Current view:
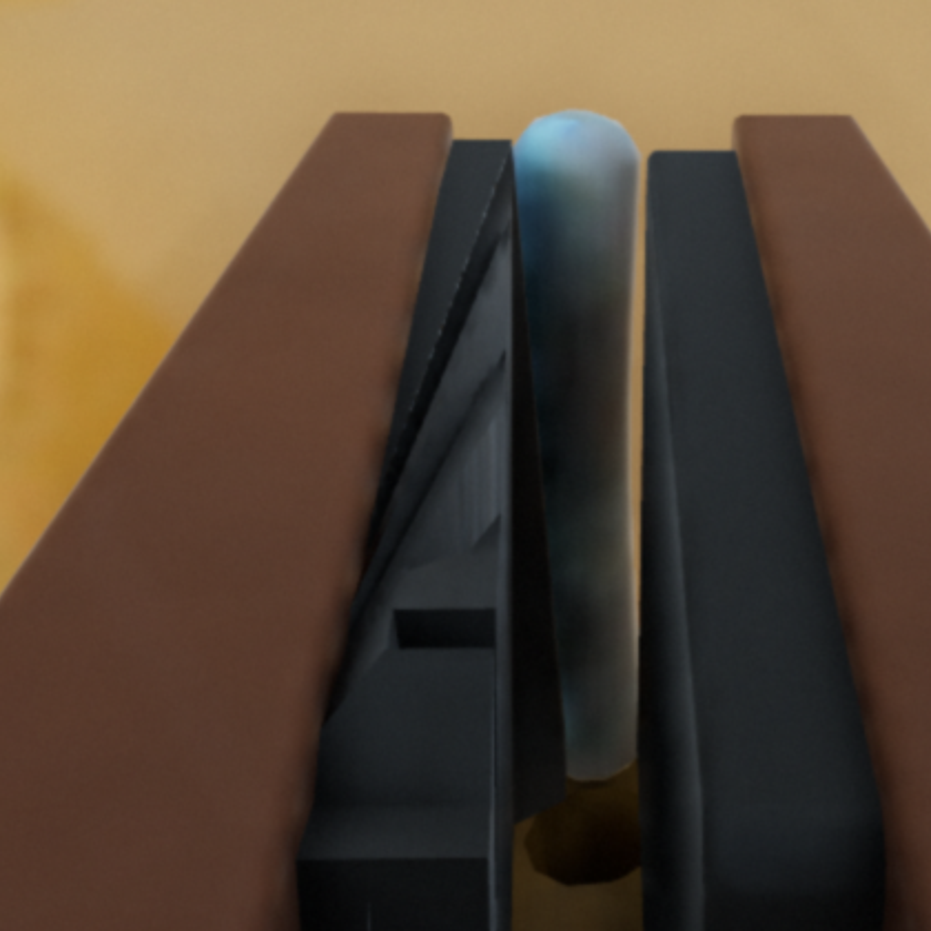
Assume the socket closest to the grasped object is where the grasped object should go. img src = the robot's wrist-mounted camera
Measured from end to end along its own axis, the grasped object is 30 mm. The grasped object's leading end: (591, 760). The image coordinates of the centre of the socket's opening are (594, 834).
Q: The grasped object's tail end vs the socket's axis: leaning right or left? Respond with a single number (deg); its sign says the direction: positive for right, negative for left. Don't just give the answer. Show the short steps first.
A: Leading end at (591, 760)
30 mm back along its center line: (575, 124)
If it were straight, that would be at (487, 123)
The difference has a component of 85.6 px right
At about 27.51 px/mm, that's 85.6 / 27.51 = 3.1 mm
Its tail end leans asin(3.1 / 30) = 6° that way, so its leading end points left
=> +6
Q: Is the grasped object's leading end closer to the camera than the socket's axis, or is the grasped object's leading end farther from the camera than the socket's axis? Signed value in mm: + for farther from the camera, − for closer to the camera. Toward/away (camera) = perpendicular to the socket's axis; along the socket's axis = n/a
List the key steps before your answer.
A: Leading end at (591, 760), socket at (594, 834)
Gap along the axis ≈ 1.5 mm
Pushed straight in, it lands at (596, 786)
Its miss has a component of 47.1 px farther from the camera
Scale that way ≈ 16.52 px/mm
Offset = 47.1 / 16.52 = 2.9 mm
=> +2.9
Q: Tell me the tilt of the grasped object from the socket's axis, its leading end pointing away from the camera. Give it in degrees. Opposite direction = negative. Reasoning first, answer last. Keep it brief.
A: If it were straight, the grasped object would be seen about 49° from end-on
It's seen about 47° from end-on
Its tail end leans 49 - 47 = 2° closer to the camera, so its leading end points farther from the camera
=> +2
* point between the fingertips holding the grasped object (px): (590, 463)
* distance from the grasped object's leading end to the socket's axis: 2.9 mm
